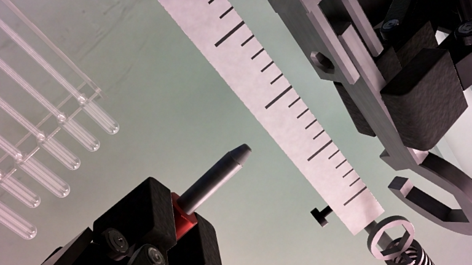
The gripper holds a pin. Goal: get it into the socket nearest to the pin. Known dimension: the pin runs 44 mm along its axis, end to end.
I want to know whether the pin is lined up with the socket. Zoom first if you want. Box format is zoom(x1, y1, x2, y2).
zoom(110, 0, 360, 250)
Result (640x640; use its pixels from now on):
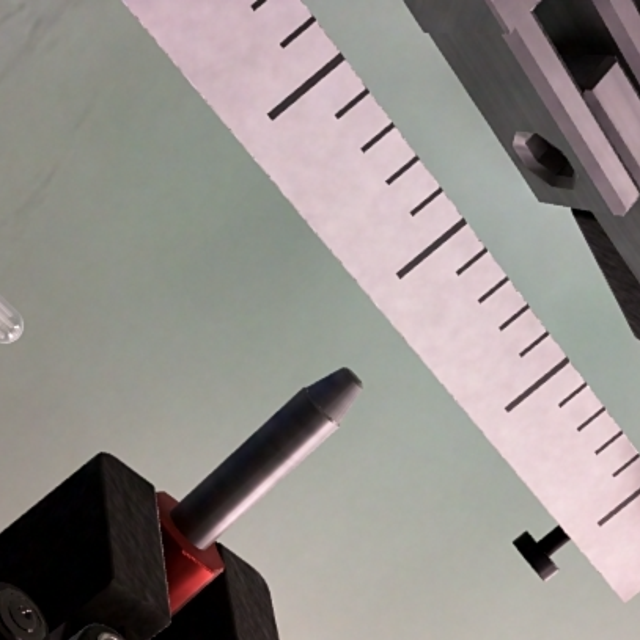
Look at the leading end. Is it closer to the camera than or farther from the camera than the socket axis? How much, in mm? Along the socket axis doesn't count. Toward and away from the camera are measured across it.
8.8 mm farther
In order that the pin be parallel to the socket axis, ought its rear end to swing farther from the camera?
no
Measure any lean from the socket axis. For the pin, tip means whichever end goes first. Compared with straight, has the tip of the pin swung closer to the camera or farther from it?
closer
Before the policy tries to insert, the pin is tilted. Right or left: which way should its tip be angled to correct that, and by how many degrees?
Left, 5.9 degrees
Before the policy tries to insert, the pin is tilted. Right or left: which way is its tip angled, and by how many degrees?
Right, 5.9 degrees
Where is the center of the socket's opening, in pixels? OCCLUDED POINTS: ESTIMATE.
[545, 160]
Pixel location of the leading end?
[354, 375]
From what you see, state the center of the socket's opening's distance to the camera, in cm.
12.4 cm
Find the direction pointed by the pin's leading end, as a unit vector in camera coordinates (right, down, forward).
[0.73, -0.68, -0.13]
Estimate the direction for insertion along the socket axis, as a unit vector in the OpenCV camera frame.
[0.65, -0.72, 0.24]
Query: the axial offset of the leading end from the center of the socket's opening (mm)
24.8
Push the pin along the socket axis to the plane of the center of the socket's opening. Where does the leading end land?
[518, 190]
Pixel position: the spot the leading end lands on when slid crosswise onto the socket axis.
[371, 358]
